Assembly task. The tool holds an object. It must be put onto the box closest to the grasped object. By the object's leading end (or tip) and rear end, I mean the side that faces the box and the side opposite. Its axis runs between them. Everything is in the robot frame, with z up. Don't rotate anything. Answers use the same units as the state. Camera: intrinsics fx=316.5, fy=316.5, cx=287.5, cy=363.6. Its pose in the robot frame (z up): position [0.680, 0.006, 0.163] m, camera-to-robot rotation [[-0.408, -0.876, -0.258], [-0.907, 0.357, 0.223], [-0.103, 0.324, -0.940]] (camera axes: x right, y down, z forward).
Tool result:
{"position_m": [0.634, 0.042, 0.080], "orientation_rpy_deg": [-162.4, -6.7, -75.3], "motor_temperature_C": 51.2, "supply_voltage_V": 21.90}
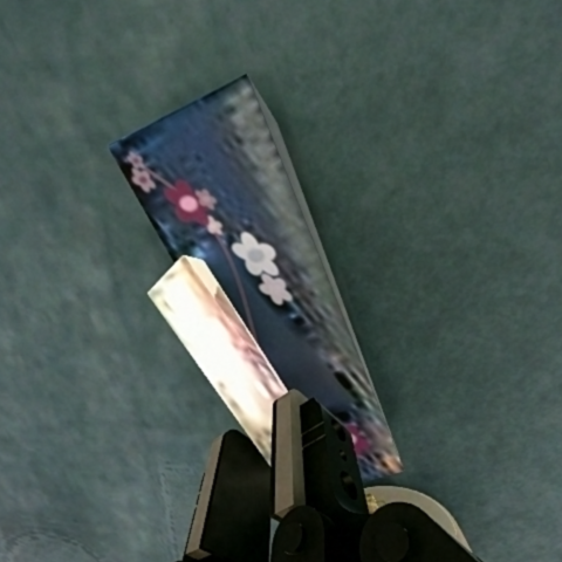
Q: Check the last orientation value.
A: [-162.4, -6.7, -75.3]

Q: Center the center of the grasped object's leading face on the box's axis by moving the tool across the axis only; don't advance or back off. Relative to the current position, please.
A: [0.006, -0.010, 0.000]
